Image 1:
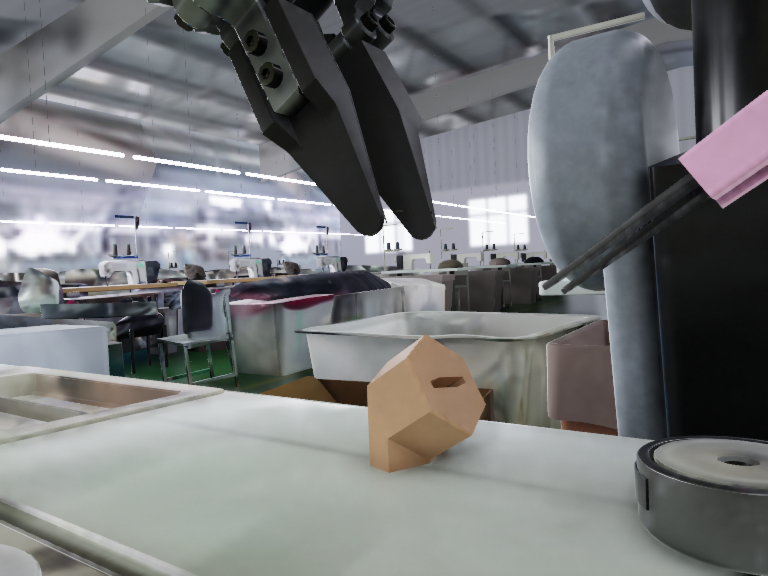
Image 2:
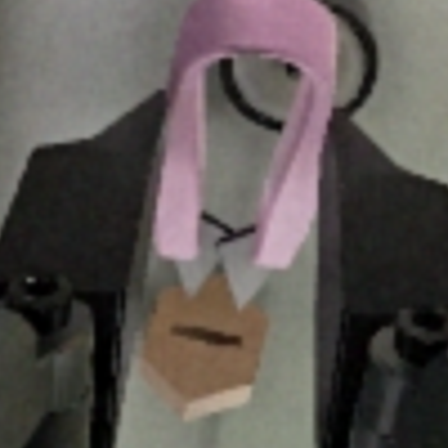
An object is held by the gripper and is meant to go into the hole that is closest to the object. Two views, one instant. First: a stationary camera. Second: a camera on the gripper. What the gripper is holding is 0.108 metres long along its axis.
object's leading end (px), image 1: (552, 290)
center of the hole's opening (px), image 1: (448, 382)
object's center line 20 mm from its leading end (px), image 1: (633, 232)
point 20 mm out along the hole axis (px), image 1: (513, 339)
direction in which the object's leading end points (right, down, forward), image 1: [-0.67, 0.57, 0.48]
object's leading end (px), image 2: (215, 301)
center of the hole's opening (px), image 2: (206, 335)
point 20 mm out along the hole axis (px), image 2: (214, 303)
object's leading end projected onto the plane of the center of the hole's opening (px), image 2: (202, 356)
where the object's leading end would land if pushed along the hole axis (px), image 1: (440, 366)

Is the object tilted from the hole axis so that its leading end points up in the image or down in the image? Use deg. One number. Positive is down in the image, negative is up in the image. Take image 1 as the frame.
1

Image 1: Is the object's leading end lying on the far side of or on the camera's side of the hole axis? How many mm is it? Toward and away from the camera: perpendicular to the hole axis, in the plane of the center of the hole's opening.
1.0 mm to the far side

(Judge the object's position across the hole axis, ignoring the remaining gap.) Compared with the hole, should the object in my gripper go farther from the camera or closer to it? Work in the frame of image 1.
It should go closer to the camera.

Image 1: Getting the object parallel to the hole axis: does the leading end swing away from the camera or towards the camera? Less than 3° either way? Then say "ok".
ok

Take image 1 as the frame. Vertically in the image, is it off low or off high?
High
